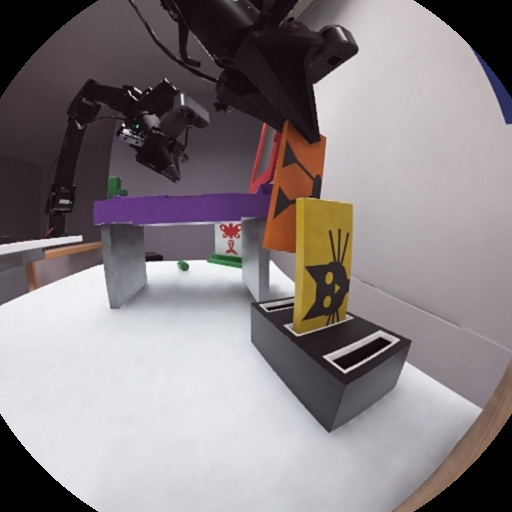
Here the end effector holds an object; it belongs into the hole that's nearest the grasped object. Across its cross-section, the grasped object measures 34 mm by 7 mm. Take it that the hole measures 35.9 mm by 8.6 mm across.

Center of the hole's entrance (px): [290, 303]
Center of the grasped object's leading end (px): [287, 252]
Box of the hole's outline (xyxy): [262, 297, 316, 310]
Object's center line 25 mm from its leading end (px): [294, 214]
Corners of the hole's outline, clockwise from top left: [262, 305], [307, 297], [316, 301], [268, 310]
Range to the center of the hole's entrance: 14.6 cm
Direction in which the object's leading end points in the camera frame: [-0.18, 0.98, 0.05]
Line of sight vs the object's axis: 90°
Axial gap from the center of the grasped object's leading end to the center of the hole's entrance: 35.8 mm
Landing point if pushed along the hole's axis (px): [286, 303]

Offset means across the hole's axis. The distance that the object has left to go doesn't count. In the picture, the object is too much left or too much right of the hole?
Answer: Too much left

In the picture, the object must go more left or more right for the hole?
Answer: More right

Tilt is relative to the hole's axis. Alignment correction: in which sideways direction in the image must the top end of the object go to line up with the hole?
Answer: Left

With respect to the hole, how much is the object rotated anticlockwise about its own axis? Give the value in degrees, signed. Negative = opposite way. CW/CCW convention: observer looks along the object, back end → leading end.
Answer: -1

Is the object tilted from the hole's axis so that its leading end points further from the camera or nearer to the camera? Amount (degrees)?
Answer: Nearer, 7°

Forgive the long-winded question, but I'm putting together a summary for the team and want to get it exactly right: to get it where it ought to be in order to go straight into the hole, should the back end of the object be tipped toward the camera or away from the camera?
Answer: Toward
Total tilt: 12°
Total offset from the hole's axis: 3.1 mm
